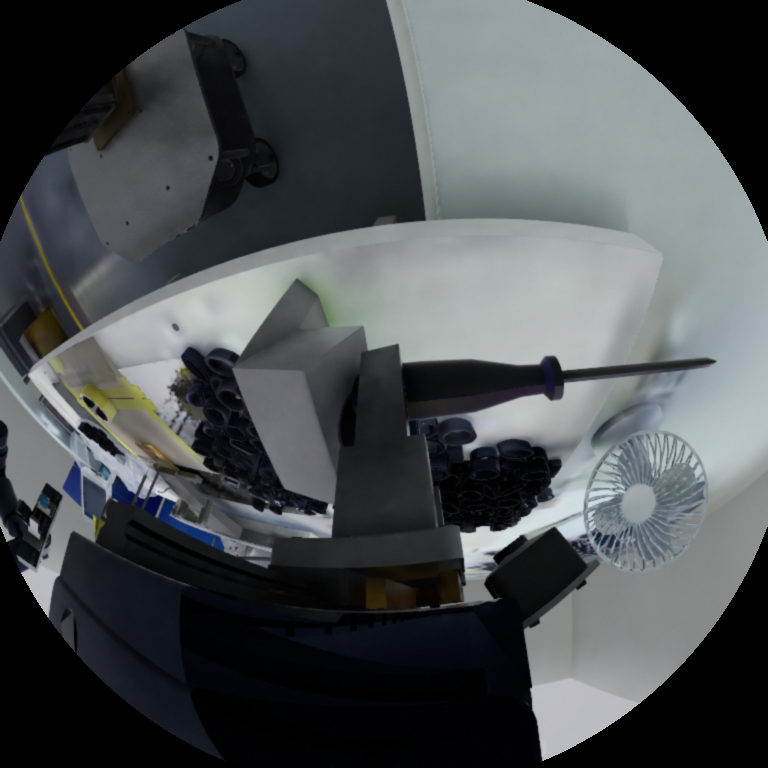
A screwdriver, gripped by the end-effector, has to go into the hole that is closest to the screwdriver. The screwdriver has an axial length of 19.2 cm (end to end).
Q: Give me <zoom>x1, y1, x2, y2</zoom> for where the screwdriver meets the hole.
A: <zoom>220, 220, 560, 560</zoom>
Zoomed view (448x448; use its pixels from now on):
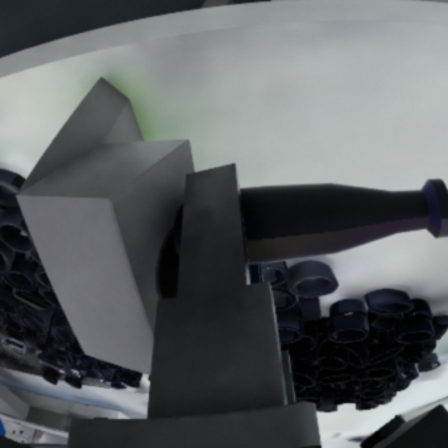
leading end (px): x=184, y=231
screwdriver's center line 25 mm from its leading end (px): x=252, y=226
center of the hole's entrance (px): x=180, y=265
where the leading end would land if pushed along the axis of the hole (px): x=181, y=231

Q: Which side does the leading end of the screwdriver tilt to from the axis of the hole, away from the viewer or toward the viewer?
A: toward

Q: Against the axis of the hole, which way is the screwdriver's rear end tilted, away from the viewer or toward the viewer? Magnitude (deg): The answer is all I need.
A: 2° away
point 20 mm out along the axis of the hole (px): x=232, y=271

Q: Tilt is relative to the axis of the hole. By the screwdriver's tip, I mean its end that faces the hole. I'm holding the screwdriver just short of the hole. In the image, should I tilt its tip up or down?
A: Up

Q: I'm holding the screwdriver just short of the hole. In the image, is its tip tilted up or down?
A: Down
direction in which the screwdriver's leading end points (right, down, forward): [-0.94, 0.09, 0.33]
